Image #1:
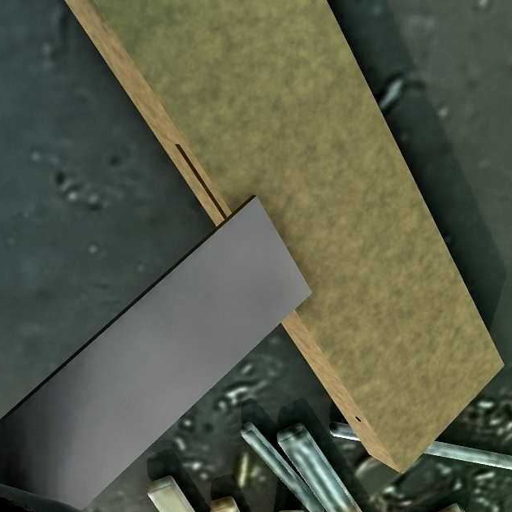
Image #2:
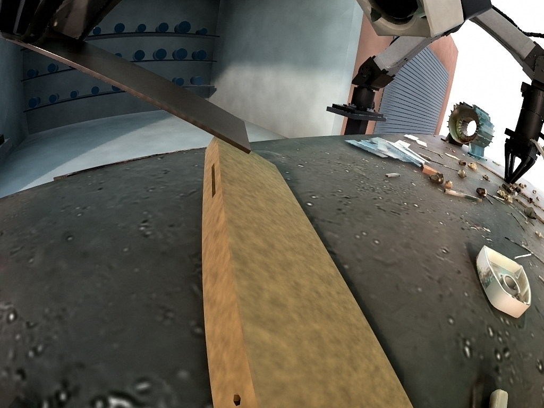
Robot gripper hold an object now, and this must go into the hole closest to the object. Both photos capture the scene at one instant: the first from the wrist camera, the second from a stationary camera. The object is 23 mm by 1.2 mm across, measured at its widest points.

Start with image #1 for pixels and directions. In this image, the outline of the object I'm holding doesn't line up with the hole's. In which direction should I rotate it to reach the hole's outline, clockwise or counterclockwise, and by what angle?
Counterclockwise, 6°.
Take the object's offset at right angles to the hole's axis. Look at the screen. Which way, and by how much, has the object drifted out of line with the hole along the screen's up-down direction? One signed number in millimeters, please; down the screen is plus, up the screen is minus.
+16 mm
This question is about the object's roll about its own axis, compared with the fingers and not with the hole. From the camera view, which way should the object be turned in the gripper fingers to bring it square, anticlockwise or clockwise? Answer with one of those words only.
anticlockwise
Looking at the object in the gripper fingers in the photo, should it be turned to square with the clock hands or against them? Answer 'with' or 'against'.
against
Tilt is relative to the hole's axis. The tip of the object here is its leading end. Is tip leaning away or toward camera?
toward
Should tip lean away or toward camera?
away
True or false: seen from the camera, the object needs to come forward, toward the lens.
False
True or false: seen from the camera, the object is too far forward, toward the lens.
True
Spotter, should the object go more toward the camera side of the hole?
No
